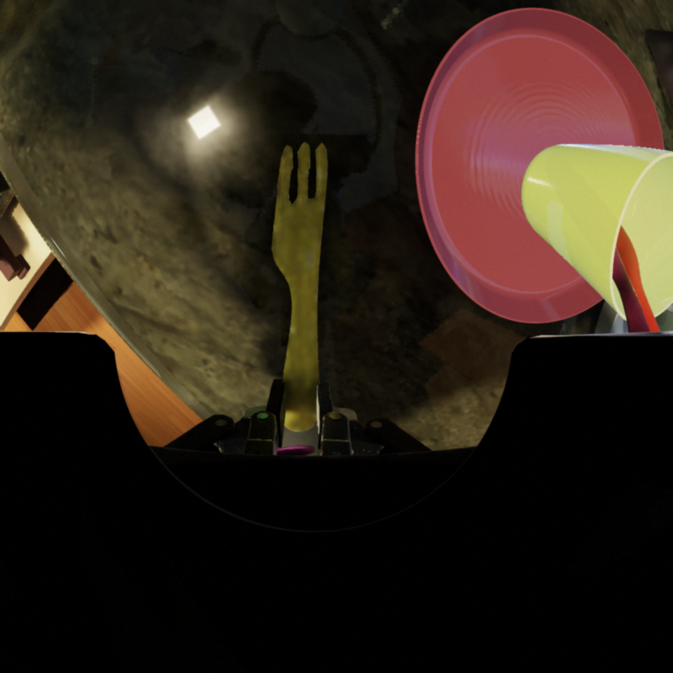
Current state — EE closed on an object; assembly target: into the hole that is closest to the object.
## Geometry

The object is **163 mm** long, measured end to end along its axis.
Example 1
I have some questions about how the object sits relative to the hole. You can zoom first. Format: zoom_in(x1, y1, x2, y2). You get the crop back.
zoom_in(180, 260, 400, 480)
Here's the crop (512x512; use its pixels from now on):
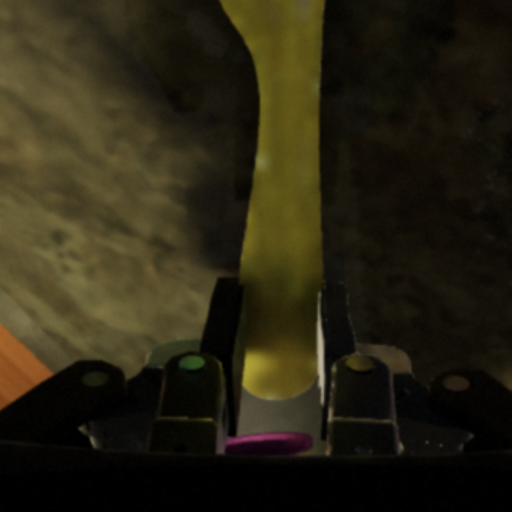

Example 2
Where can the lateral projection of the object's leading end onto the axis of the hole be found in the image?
x=249, y=414

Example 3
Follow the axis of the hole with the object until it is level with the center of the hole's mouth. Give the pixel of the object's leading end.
x=285, y=431

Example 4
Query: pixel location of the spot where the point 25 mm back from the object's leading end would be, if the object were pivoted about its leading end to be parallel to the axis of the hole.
x=266, y=334

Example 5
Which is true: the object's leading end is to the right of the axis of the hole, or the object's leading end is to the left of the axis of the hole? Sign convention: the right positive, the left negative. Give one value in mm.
8.7

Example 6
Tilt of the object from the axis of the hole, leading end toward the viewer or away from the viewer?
toward

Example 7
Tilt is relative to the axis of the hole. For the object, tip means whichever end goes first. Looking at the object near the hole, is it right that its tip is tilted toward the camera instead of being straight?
Yes

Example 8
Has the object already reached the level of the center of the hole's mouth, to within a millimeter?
no

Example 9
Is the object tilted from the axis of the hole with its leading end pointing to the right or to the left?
left

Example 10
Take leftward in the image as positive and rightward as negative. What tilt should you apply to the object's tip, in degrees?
-7°

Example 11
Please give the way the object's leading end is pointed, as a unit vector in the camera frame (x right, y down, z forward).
[-0.05, 0.87, 0.49]

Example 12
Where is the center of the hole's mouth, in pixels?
x=257, y=447

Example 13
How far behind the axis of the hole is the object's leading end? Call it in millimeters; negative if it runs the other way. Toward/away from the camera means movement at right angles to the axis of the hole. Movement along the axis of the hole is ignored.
3.7

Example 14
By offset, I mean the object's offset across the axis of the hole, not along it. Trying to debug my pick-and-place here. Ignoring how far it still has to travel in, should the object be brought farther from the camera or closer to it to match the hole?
Closer

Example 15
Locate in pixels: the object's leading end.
x=278, y=397
